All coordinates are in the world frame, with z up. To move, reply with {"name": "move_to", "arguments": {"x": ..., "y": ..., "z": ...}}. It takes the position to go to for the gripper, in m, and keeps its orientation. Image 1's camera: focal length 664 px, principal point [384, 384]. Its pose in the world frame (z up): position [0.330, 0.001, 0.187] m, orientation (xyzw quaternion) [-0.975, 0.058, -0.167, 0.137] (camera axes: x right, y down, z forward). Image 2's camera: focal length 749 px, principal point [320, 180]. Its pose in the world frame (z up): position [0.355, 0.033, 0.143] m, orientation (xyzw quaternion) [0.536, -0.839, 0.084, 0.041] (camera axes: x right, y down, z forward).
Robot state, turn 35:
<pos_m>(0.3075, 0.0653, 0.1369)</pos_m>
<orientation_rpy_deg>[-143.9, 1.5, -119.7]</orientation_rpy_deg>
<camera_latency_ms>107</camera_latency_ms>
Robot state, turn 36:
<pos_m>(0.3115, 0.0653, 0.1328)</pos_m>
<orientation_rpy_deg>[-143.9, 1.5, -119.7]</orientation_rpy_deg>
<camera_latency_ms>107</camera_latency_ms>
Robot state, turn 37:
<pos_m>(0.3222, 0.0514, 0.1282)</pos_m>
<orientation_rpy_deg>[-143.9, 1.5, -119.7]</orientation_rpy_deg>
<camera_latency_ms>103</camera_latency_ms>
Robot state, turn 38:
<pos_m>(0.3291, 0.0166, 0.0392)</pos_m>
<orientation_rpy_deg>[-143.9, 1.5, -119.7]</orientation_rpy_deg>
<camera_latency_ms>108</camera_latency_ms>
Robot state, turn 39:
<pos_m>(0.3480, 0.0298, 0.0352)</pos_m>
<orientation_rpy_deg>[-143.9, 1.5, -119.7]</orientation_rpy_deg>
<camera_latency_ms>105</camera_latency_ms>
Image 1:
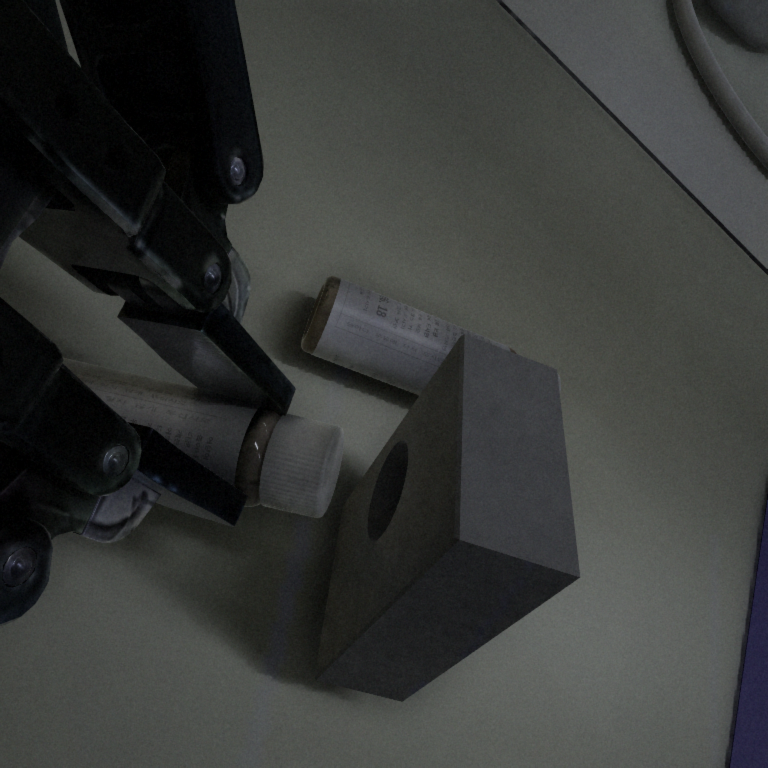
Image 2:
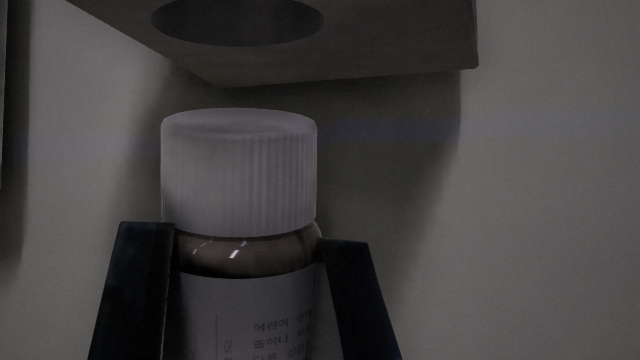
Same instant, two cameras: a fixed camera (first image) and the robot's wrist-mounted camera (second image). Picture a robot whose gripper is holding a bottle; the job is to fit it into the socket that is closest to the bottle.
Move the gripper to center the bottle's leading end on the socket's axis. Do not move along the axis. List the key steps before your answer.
Now at (0.3480, 0.0298, 0.0352)
Move by (0.0000, 0.0000, 0.0001)
x: 0.3480 + 0.0000 = 0.3480
y: 0.0298 + 0.0000 = 0.0298
z: 0.0352 + 0.0001 = 0.0353
=> {"name": "move_to", "arguments": {"x": 0.3480, "y": 0.0298, "z": 0.0353}}
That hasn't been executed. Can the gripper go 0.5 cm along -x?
{"name": "move_to", "arguments": {"x": 0.3430, "y": 0.0298, "z": 0.0352}}
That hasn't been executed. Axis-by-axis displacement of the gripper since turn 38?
(0.0189, 0.0132, -0.0040)
